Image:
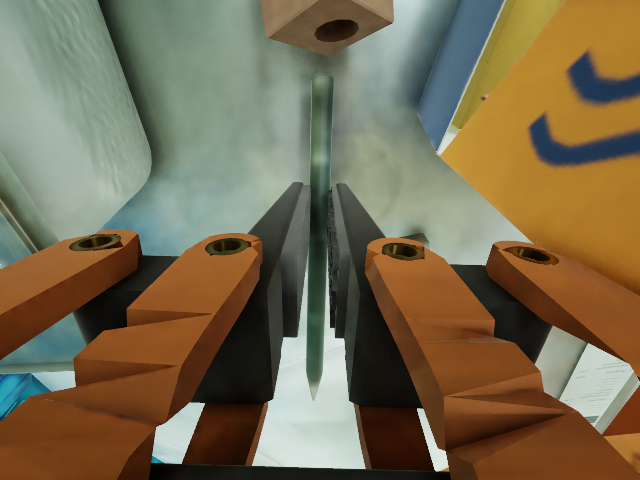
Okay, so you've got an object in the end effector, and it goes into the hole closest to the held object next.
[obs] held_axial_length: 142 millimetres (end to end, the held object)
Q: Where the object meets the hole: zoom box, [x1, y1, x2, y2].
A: [220, 0, 430, 210]
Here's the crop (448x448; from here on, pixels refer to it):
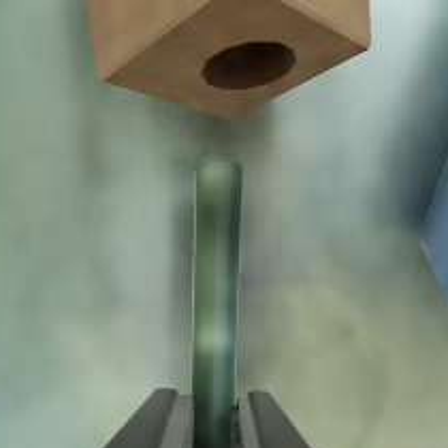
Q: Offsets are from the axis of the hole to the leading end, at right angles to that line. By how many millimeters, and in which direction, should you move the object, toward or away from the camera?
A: 18.8 mm toward the camera
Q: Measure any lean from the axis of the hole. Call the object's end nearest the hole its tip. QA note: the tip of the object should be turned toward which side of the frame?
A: Left
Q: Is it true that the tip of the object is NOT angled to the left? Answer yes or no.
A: yes
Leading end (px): (219, 163)
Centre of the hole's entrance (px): (248, 67)
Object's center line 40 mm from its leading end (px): (212, 400)
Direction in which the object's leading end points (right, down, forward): [0.03, -0.97, -0.23]
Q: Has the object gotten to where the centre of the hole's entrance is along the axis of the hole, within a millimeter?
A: No
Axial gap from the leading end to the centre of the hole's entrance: 5.6 mm
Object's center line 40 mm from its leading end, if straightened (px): (242, 398)
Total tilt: 8 degrees
